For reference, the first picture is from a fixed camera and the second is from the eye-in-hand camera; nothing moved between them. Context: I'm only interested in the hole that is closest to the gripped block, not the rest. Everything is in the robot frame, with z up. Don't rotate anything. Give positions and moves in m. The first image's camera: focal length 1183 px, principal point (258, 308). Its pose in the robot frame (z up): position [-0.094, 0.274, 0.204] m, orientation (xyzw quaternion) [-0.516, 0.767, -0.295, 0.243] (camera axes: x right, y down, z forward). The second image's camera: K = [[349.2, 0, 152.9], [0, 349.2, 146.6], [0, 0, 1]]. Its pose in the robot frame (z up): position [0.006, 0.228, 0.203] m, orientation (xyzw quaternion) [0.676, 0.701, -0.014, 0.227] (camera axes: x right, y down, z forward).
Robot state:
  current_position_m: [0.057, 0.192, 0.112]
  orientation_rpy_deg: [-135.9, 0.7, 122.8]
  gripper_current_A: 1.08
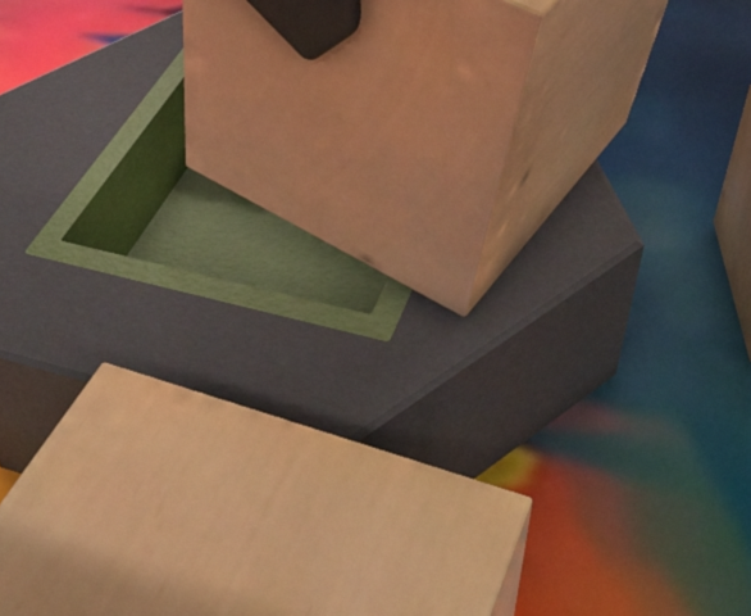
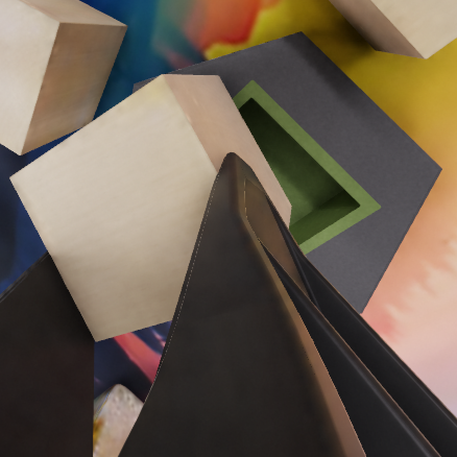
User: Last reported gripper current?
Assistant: 1.08 A

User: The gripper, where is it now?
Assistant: [0.057, 0.192, 0.112]

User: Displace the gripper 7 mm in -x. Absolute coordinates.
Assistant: [0.050, 0.192, 0.112]

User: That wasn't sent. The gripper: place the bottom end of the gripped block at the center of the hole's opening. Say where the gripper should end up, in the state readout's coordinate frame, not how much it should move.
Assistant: [0.067, 0.215, 0.107]
